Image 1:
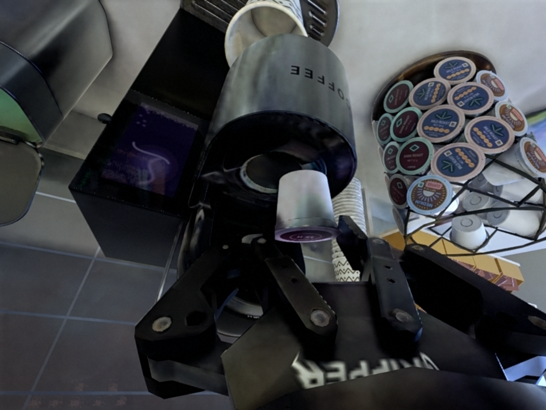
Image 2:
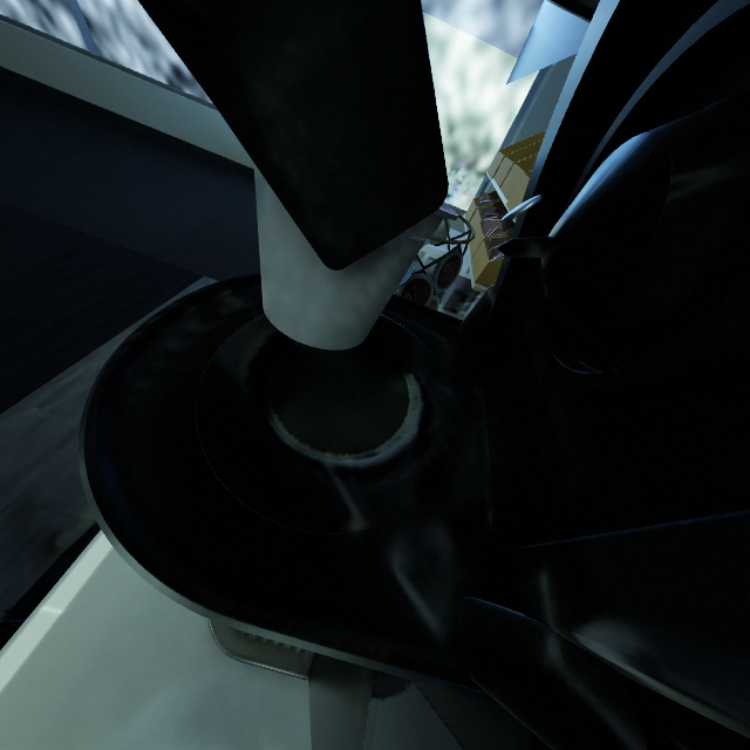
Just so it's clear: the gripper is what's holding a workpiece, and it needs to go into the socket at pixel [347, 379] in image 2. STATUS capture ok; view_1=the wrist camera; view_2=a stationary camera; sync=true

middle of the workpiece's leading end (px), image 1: (302, 180)
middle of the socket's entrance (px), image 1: (273, 176)
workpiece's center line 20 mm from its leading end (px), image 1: (304, 204)
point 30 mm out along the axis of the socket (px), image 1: (270, 208)
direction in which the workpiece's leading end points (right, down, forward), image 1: [-0.01, -0.94, 0.34]
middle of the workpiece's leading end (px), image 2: (319, 315)
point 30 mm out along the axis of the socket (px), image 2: (367, 309)
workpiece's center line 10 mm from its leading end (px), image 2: (326, 290)
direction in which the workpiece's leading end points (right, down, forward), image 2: [-0.39, 0.64, 0.67]
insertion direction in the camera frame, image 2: [-0.26, 0.57, 0.78]
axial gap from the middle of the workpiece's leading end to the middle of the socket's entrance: 7.2 mm
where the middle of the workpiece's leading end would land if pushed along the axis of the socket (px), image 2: (318, 329)
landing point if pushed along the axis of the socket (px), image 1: (302, 173)

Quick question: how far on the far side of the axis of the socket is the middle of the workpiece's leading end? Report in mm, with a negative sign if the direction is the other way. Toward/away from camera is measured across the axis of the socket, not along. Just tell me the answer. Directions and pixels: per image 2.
21.0

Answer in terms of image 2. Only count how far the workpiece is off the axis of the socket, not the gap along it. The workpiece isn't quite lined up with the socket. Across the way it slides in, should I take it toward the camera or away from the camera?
toward

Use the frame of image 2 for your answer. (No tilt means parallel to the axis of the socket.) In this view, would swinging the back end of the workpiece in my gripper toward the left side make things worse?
No

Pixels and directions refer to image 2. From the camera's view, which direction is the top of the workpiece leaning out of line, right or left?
Right

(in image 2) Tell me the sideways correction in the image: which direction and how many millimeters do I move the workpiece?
Right, 12.7 mm

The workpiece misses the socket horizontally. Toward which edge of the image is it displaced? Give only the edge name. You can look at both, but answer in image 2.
left

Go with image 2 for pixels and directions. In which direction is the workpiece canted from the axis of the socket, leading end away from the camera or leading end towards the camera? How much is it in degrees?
7° towards

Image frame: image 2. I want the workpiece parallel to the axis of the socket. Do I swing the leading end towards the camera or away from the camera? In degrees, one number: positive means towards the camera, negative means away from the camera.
-7

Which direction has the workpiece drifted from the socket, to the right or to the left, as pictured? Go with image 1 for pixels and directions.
It has drifted to the right.

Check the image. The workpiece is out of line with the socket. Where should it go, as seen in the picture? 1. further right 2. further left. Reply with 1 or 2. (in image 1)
2
